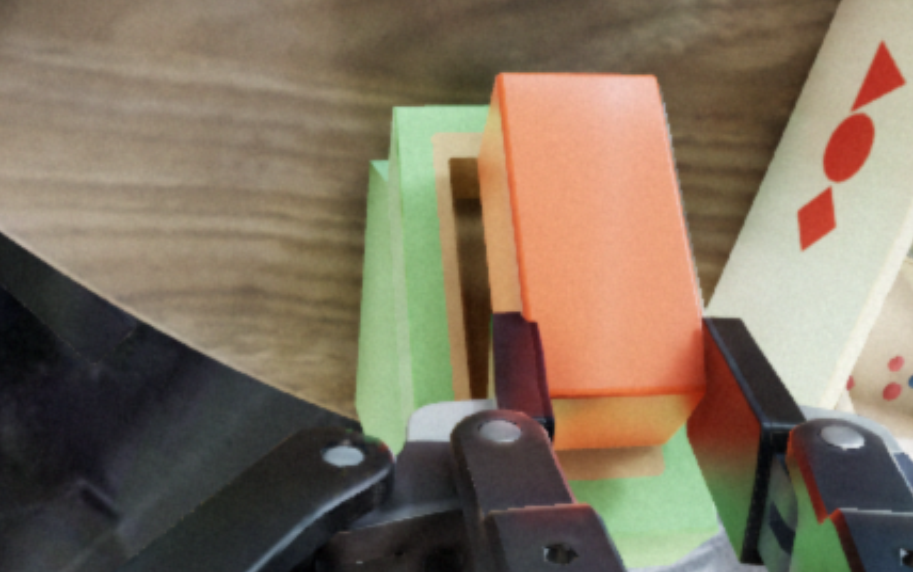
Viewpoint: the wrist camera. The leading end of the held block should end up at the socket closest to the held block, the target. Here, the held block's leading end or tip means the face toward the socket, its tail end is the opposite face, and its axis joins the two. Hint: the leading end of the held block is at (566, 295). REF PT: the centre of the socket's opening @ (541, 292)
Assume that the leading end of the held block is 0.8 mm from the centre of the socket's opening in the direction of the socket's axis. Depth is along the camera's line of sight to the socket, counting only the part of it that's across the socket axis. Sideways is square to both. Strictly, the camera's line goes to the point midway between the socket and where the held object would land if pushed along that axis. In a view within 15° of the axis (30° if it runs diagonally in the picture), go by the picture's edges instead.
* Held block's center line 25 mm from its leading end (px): (599, 233)
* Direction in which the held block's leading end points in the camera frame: [-0.14, 0.44, 0.89]
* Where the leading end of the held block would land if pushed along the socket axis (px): (565, 296)
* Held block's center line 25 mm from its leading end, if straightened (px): (595, 232)
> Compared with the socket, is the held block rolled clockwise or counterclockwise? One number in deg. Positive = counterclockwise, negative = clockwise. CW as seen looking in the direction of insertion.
0
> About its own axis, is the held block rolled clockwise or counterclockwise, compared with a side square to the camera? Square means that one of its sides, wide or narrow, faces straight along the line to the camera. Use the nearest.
Counterclockwise
